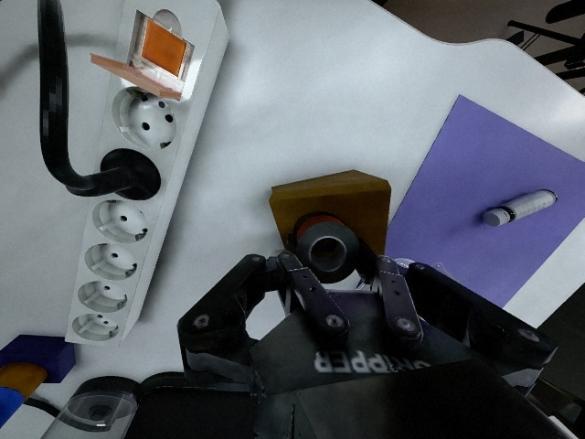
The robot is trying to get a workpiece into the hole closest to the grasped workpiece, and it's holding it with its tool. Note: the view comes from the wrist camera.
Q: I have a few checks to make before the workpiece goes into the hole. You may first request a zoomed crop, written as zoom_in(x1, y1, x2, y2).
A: zoom_in(270, 200, 380, 310)
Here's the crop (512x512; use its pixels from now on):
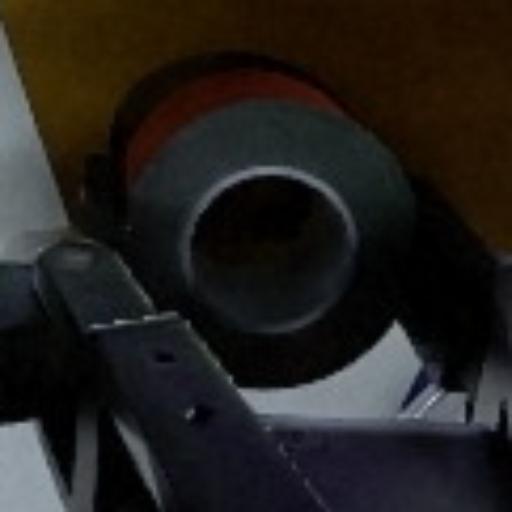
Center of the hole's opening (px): (232, 156)
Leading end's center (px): (244, 200)
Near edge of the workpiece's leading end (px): (243, 69)
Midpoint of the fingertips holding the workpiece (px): (247, 206)
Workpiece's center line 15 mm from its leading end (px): (257, 227)
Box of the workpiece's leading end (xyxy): [115, 69, 373, 323]
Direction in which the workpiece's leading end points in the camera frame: [0.00, -0.20, 0.98]
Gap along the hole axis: 12.9 mm
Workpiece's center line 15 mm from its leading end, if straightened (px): (240, 259)
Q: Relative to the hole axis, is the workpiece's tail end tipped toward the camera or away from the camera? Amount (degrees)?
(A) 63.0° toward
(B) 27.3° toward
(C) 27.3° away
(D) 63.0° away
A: B
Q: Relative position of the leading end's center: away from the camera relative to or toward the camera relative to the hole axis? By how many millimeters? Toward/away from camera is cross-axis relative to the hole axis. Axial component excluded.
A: 0.6 mm toward
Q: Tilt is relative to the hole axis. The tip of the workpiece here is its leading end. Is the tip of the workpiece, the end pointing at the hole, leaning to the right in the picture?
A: No
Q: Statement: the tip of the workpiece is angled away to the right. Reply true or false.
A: false
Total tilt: 28.8°
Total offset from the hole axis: 3.2 mm
